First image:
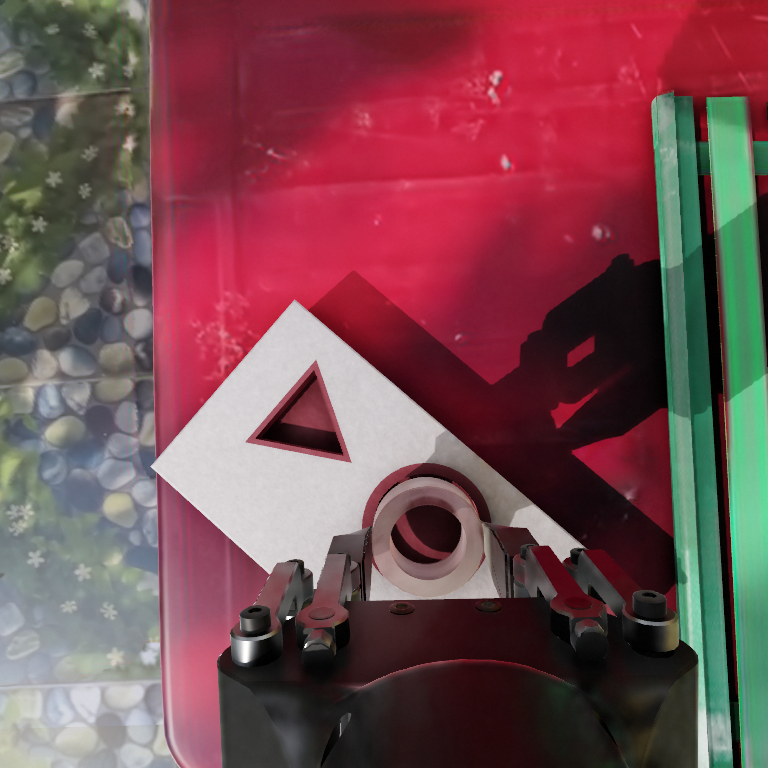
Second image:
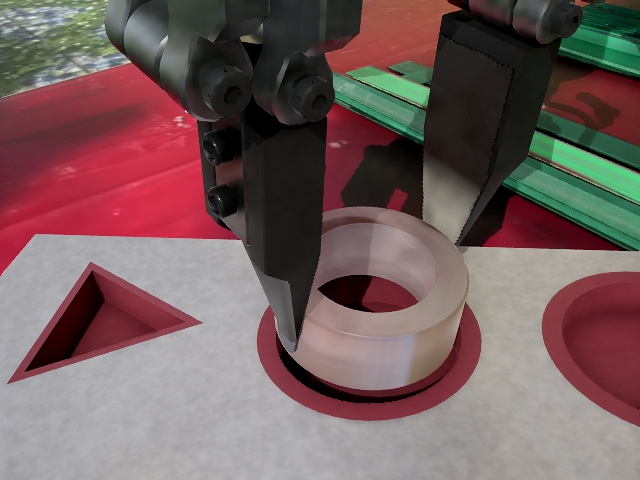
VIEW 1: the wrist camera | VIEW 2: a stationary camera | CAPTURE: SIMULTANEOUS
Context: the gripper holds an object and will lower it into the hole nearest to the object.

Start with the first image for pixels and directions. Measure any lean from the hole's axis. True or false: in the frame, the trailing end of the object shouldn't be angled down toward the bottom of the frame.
True

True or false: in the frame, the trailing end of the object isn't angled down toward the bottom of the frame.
False
